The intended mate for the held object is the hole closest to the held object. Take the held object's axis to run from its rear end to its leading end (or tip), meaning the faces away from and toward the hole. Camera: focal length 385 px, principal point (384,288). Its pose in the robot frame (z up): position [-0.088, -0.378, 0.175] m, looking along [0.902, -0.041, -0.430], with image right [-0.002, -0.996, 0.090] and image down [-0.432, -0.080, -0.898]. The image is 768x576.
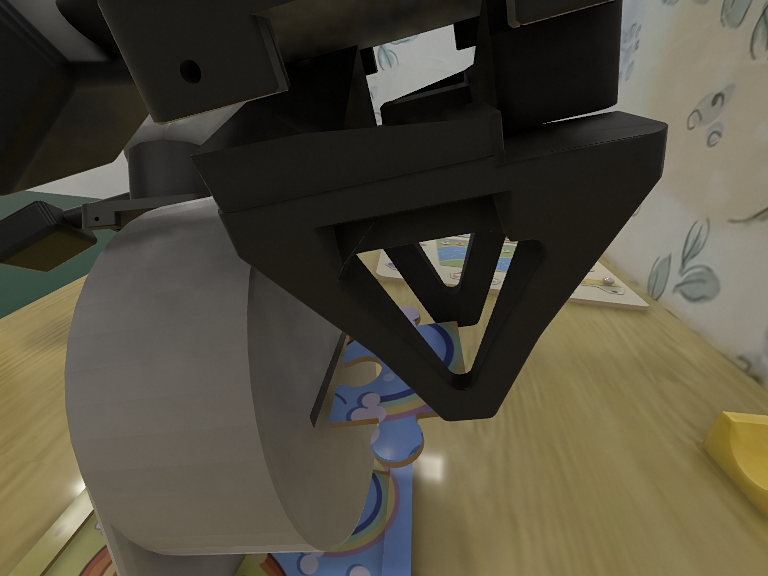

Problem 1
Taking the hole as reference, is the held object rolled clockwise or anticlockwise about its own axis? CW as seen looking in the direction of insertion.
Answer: anticlockwise
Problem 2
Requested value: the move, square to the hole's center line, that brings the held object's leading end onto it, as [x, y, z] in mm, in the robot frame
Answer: [11.6, -0.1, 3.4]
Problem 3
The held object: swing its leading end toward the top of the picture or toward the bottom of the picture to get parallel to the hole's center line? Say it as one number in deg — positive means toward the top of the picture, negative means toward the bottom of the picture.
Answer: 1.3
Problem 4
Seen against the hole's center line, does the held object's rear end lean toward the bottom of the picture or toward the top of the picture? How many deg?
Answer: up, 1.3°
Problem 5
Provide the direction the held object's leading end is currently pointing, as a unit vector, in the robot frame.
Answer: [0.08, 0.95, -0.31]
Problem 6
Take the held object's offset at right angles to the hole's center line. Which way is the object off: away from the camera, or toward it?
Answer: toward
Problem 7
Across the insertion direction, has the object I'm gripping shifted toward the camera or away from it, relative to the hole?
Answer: It has shifted toward the camera.
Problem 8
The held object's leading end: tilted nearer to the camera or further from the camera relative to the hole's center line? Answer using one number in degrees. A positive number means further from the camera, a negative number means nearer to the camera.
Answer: 0.2
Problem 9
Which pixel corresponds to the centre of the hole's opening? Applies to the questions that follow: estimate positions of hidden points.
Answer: (338,349)
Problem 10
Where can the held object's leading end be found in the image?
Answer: (340,376)
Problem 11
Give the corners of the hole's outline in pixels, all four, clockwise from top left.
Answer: (354,299), (356,308), (313,428), (309,416)
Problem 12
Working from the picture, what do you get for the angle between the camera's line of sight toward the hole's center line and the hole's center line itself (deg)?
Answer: 72.3°
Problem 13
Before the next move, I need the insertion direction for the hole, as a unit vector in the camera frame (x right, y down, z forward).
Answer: [-0.97, 0.14, 0.17]
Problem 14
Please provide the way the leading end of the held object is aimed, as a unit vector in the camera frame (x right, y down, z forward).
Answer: [-0.97, 0.17, 0.17]
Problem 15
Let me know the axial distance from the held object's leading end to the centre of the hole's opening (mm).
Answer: 2 mm
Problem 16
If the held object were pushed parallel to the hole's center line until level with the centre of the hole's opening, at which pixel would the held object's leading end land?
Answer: (334,376)
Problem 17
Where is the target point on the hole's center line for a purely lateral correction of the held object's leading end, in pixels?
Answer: (344,348)
